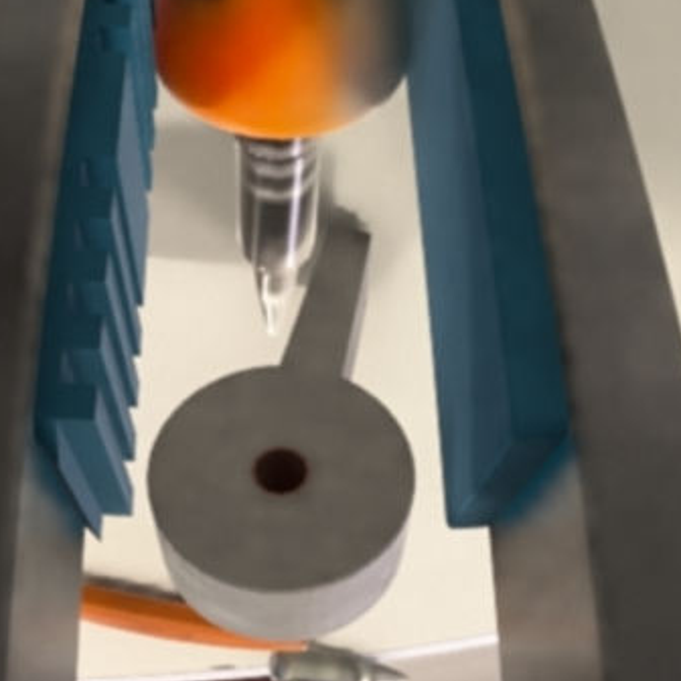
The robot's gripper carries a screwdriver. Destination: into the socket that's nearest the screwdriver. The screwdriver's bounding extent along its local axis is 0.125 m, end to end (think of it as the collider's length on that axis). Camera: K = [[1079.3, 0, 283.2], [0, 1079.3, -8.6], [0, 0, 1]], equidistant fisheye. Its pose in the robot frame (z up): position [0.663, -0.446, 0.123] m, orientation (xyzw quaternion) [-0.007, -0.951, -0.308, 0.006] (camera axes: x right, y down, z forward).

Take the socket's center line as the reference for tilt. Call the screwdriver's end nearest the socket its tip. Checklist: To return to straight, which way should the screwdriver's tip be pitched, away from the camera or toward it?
The tip should be pitched 4° toward the camera.
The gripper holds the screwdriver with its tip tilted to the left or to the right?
The tip is tilted to the left.
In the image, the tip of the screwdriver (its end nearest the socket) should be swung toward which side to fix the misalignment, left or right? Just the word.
right
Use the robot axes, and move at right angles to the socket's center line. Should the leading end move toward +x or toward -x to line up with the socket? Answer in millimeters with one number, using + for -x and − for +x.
0
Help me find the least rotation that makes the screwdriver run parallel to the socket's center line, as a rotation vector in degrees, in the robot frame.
[4, 0, 2]
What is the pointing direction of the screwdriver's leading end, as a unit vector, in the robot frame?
[0.03, 1.00, -0.07]
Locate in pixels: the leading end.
[274, 329]
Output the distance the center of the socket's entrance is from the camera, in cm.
15.8 cm
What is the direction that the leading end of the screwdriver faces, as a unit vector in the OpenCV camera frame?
[-0.02, 0.77, 0.64]
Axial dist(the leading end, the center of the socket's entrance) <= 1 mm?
no
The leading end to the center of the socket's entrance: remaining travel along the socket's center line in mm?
35 mm
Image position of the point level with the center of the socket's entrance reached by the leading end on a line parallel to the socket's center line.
[278, 471]
